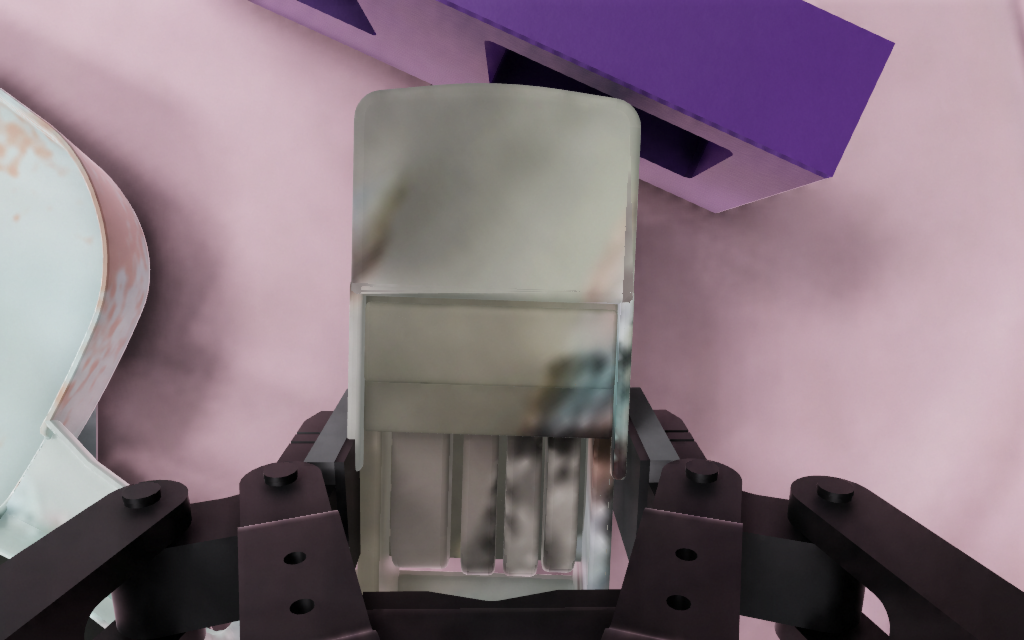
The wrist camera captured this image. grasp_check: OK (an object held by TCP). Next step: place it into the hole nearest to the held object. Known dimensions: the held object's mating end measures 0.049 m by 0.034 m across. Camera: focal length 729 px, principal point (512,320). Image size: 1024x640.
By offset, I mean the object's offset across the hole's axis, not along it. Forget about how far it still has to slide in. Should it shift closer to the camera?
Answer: No
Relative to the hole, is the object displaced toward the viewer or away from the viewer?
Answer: Toward the viewer
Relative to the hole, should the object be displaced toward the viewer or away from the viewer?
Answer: Away from the viewer
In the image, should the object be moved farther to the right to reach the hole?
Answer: Yes
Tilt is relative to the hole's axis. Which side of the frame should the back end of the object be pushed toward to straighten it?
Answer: Left
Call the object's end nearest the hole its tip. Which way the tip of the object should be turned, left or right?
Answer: It should be turned to the right.
